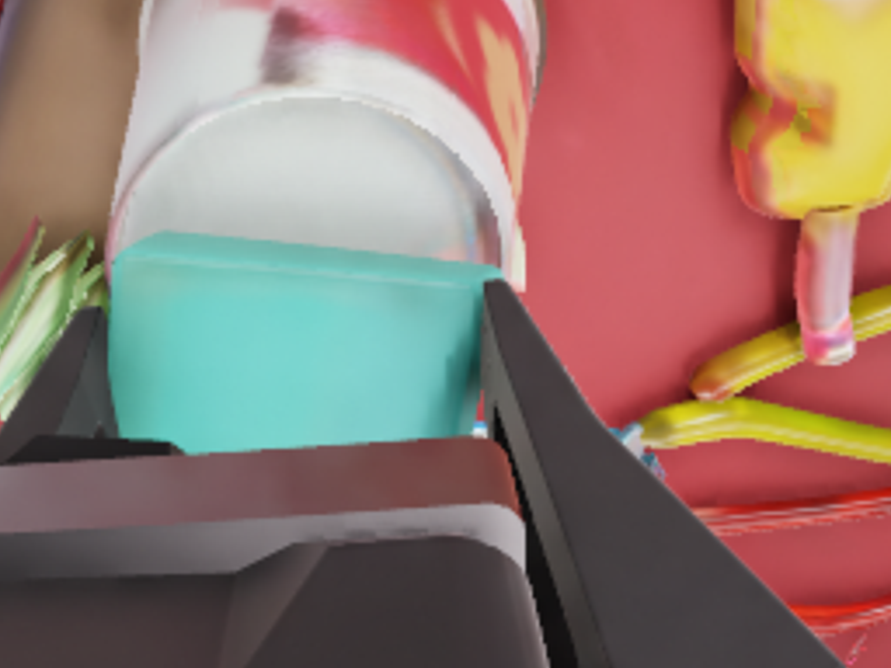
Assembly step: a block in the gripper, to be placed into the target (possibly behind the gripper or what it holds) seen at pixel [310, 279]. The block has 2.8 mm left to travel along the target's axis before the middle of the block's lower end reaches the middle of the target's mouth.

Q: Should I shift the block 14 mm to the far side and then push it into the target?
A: No. That move goes the wrong way. Tilt the block's back end 7° to the far side, pivoting on its leading end. Move the block 14 mm to the near side. Then slide it straight in.
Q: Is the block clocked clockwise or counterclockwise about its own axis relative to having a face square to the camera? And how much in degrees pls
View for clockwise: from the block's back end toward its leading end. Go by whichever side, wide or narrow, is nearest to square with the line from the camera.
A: clockwise, 5°
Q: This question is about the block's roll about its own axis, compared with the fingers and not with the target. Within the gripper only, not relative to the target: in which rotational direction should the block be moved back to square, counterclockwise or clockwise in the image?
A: Counterclockwise
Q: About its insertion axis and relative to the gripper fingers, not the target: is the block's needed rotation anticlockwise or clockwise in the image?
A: anticlockwise
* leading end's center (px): [308, 381]
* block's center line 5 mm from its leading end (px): [308, 400]
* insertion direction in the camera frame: [-0.06, -0.63, 0.77]
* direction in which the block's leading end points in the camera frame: [-0.05, -0.53, 0.85]
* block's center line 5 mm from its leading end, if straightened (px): [308, 404]
